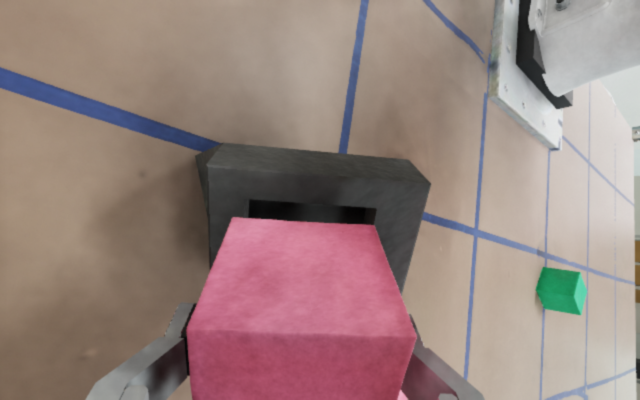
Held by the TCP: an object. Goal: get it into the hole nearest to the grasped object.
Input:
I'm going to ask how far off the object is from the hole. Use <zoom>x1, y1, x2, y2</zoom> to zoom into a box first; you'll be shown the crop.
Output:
<zoom>160, 80, 480, 400</zoom>
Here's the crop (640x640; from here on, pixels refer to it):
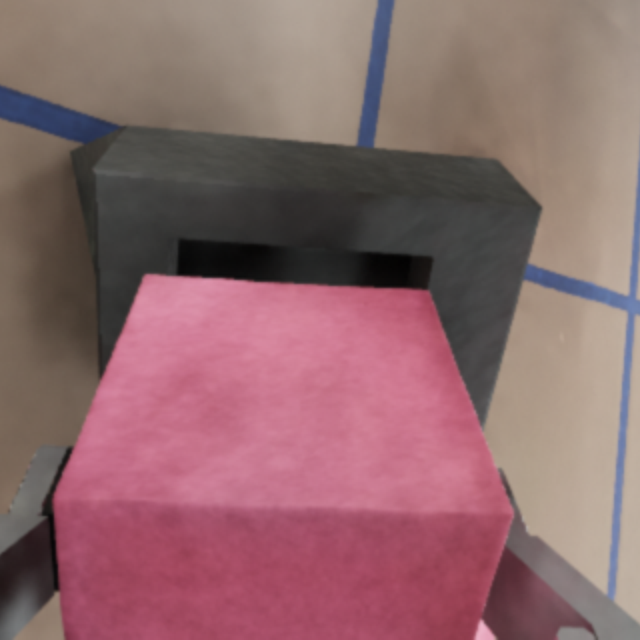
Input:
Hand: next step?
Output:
Move the object 3 mm right and 4 mm away from the camera. Then guide it straight in.
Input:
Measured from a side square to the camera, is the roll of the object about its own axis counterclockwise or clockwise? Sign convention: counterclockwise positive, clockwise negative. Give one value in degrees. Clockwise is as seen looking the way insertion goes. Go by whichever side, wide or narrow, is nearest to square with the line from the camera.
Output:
-4
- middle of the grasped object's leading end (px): (276, 395)
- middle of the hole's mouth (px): (288, 359)
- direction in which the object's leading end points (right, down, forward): [-0.06, -0.43, 0.90]
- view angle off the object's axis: 39°
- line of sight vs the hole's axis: 35°
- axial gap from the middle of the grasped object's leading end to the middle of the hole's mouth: 19 mm
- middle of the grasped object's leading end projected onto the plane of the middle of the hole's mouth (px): (277, 346)
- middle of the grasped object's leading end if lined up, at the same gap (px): (289, 409)
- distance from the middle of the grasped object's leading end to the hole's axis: 5 mm
